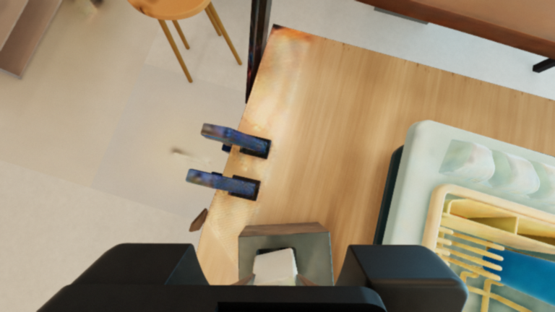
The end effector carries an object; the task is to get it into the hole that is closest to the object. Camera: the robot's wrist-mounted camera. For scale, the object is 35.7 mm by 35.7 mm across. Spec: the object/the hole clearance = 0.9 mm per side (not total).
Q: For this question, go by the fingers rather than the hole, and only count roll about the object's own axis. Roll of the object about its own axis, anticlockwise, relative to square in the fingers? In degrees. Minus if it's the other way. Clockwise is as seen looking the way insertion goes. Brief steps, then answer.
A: Across its leading end, its midline runs from (257, 276) to (296, 267)
Square in the fingers, that would run from (257, 272) to (297, 272)
So it's rolled about 12° anticlockwise
=> 12

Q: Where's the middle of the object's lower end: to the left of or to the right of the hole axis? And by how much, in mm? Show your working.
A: Leading end at (277, 272), hole at (276, 269)
Gap along the axis ≈ 4.3 mm
Pushed straight in, it lands at (277, 270)
Its miss has a component of 0.2 px to the right
Scale that way ≈ 1.08 px/mm
Offset = 0.2 / 1.08 = 0.2 mm
=> Right, 0.2 mm

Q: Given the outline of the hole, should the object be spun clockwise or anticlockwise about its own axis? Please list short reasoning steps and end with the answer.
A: Across its leading end, its midline runs from (257, 276) to (296, 267)
Matched to the hole, that would run from (257, 273) to (296, 271)
So it's rolled about 9° anticlockwise
=> Clockwise

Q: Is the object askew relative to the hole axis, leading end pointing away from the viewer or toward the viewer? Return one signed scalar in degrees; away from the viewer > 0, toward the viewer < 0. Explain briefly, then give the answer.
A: Leading end at (277, 272)
20 mm back along its center line: (277, 281)
If it were straight, that would be at (277, 283)
The difference has a component of 1.9 px toward the viewer
At about 1.35 px/mm, that's 1.9 / 1.35 = 1.4 mm
Its back end leans asin(1.4 / 20) = 4° that way, so its leading end points away from the viewer
=> 4

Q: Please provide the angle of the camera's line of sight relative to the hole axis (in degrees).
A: 22°

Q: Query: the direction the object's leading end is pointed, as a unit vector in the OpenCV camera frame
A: [0.00, 0.21, 0.98]
